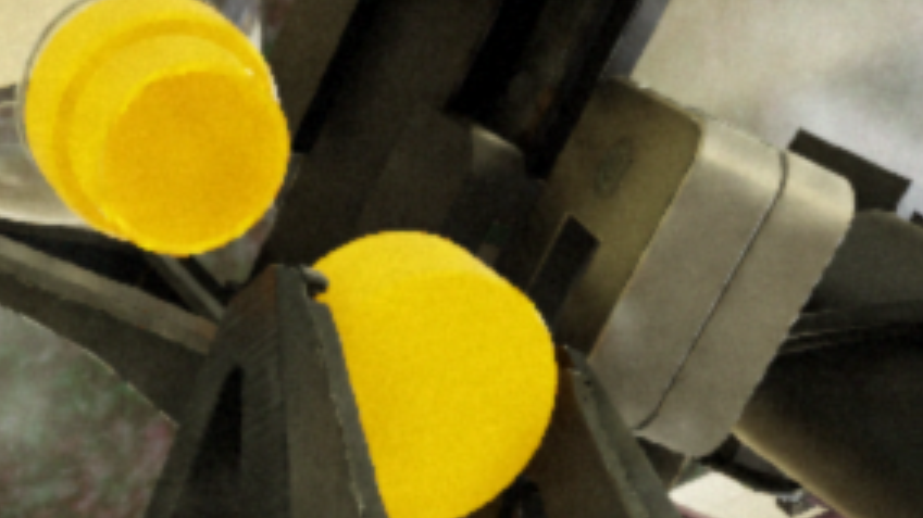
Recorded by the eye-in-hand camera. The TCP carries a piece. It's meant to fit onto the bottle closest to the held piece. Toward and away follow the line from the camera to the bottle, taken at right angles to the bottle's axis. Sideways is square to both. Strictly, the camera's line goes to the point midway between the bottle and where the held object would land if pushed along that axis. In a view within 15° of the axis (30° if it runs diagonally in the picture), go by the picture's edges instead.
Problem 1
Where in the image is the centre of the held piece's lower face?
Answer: (384, 359)

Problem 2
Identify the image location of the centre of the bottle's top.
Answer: (195, 162)

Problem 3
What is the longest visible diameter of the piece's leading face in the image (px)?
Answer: 269 px

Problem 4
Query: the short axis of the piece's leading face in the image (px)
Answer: 225 px

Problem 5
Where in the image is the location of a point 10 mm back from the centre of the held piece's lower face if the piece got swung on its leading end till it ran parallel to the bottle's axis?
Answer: (429, 404)

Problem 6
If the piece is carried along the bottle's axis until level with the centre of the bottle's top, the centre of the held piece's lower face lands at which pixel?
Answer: (273, 243)

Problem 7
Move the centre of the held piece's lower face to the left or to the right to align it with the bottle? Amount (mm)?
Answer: 0 mm

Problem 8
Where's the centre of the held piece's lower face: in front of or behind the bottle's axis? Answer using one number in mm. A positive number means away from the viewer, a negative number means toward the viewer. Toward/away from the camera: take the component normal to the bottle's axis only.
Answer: 16

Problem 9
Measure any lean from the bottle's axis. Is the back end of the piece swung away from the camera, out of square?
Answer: No

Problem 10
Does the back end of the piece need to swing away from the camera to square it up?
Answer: Yes

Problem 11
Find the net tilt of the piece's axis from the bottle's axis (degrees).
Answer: 7 deg
